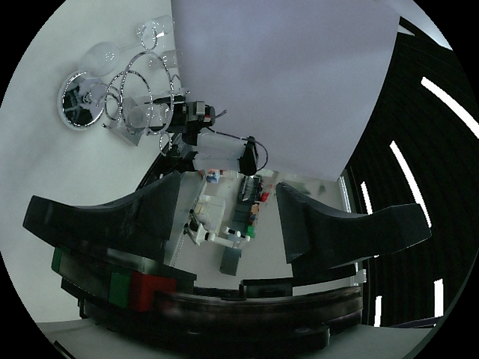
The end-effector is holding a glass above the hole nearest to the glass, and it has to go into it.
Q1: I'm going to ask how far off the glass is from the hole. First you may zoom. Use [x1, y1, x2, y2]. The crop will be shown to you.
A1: [100, 60, 200, 160]
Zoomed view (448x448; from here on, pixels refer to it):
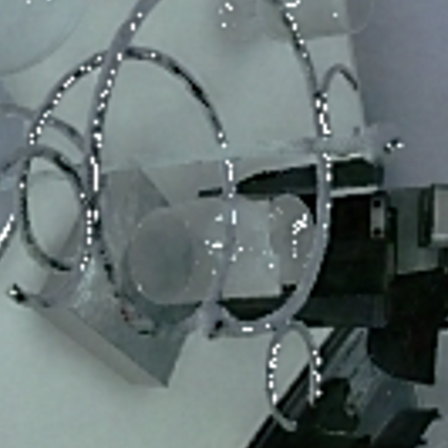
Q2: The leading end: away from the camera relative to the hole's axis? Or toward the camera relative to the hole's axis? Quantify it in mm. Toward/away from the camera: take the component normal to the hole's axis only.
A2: Hard to tell from this view: probably between 1.0 mm toward and 14.0 mm away. I'd look again from closer, or from another side.
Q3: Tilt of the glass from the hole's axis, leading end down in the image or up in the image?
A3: down
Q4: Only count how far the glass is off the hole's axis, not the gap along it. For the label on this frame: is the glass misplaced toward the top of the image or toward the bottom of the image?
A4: Top
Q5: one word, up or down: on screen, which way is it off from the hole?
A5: up
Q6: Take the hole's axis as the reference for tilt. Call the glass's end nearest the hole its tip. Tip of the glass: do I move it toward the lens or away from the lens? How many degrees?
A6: Toward the lens, 3°
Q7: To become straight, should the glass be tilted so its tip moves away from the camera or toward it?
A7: It should be tilted so its tip moves toward the camera.
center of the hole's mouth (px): (151, 281)
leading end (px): (164, 256)
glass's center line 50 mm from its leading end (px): (216, 248)
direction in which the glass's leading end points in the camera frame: [-0.98, -0.09, 0.19]
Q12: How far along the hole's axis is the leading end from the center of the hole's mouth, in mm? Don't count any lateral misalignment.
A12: Unclear at this size: about 0 to 14 mm. A closer look would settle it.
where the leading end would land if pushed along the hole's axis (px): (159, 256)
